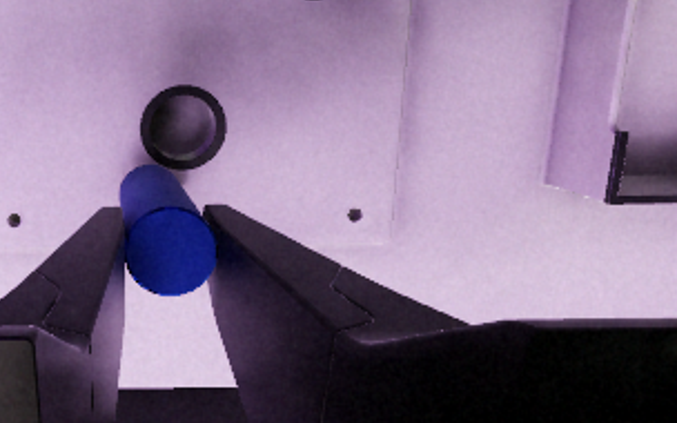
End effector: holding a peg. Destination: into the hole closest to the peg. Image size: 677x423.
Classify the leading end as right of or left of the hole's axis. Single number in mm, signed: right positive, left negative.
-8.4
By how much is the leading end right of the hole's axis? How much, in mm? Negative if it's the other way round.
-8.4
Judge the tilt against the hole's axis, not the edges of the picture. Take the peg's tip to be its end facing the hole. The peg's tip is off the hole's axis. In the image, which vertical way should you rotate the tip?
Up
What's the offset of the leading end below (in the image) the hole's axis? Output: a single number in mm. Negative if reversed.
+17.0
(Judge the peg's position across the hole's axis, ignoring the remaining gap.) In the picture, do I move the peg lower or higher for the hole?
Move it higher in the picture.
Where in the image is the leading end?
[149, 194]
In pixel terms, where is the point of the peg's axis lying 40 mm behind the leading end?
[165, 237]
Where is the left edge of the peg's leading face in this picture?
[118, 194]
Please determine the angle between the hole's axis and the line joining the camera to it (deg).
11.4 degrees
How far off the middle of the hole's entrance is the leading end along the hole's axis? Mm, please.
Can't tell exactly when looking along the axis: about 0 to 8 mm. A side view would settle it.
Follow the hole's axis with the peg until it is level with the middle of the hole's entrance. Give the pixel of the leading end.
[149, 191]
